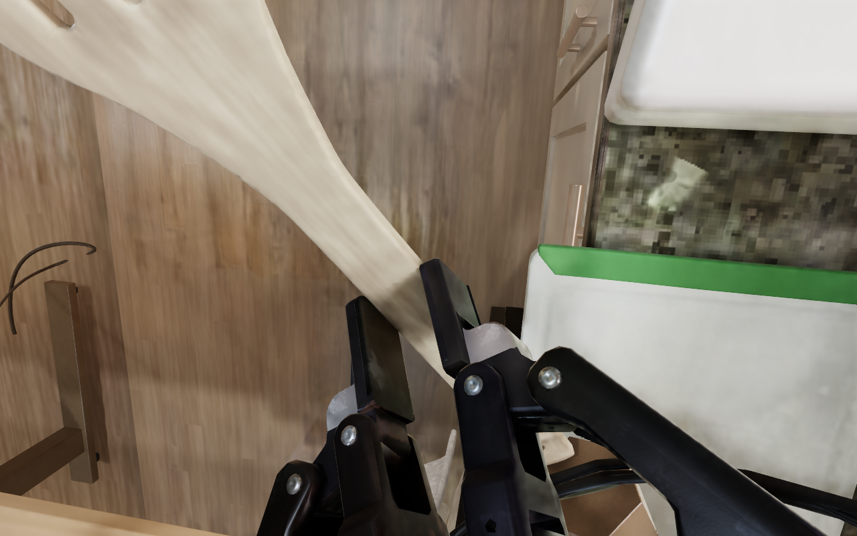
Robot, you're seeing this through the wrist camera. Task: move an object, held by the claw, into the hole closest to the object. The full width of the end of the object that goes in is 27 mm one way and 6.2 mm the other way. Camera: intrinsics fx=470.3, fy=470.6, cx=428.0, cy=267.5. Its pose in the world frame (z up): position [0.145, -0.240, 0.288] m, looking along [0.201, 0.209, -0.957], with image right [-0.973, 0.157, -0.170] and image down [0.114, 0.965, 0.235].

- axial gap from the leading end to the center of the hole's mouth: 2 mm

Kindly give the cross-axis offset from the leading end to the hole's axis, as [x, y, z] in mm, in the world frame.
[-14.0, 4.1, 13.6]

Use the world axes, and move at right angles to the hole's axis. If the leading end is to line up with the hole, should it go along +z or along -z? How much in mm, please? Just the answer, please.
+z, 14 mm
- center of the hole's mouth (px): (584, 485)
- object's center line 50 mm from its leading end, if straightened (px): (516, 412)

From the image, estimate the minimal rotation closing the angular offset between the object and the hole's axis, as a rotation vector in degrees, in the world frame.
[2, -1, -2]

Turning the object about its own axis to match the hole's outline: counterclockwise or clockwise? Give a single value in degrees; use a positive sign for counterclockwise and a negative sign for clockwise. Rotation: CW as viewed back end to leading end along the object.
0.9

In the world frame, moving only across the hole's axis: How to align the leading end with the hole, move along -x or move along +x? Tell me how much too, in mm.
-x, 14 mm
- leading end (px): (549, 459)
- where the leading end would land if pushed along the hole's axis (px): (551, 461)
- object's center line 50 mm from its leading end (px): (512, 417)

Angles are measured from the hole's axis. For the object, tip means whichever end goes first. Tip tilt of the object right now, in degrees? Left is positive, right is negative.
-2.7°

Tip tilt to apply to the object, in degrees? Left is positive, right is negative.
+2.7°
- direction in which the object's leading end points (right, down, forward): [0.49, 0.62, 0.61]

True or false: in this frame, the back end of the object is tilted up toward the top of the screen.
False

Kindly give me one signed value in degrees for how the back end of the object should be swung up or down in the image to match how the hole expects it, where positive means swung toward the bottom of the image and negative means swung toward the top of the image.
-2.1°

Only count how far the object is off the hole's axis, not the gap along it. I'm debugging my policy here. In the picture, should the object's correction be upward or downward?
Downward

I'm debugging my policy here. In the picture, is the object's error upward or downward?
Upward
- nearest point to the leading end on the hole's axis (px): (583, 483)

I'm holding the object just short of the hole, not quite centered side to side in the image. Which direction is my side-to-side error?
Leftward.
